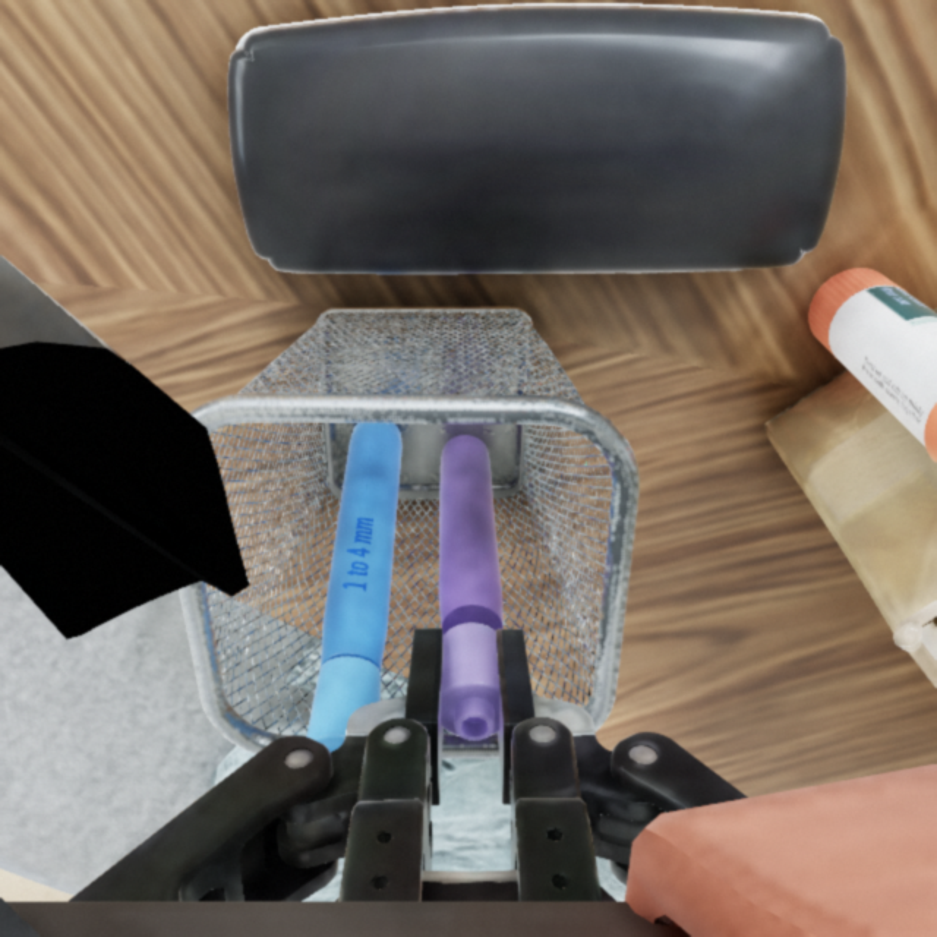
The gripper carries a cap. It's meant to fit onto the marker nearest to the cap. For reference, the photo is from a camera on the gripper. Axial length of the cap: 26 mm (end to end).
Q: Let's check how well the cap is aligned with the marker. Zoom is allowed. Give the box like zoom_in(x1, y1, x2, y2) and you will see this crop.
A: zoom_in(350, 550, 550, 750)
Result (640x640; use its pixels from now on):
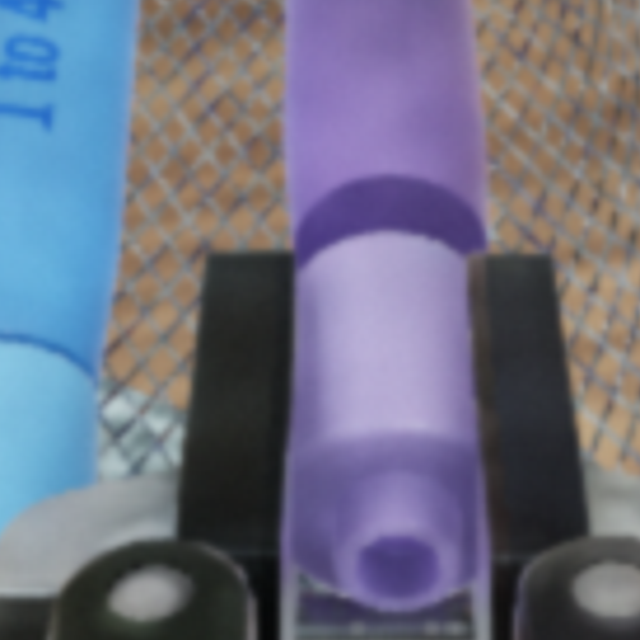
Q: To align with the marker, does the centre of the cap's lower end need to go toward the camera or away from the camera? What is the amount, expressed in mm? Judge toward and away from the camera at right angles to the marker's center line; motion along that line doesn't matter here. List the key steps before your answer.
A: Leading end at [387, 306], marker at [390, 252]
Gap along the axis ≈ 7.0 mm
Pushed straight on, it lands at [387, 245]
Its miss has a component of 6.9 px toward the camera
Scale that way ≈ 9.8 px/mm
Offset = 6.9 / 9.8 = 0.7 mm
=> away, 0.7 mm
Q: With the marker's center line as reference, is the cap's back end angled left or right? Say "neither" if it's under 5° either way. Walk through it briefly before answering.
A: Leading end at [387, 306]
20 mm back along its center line: [393, 504]
If it were straight, that would be at [389, 501]
The difference has a component of 3.5 px right
At about 14.18 px/mm, that's 3.5 / 14.18 = 0.2 mm
Its back end leans asin(0.2 / 20) = 1° that way, so its leading end points left
=> neither
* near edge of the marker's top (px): [389, 173]
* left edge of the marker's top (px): [291, 253]
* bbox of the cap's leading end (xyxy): [285, 227, 490, 382]
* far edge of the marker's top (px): [391, 327]
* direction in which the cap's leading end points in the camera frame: [-0.02, -0.51, 0.86]
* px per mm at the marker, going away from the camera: 9.8
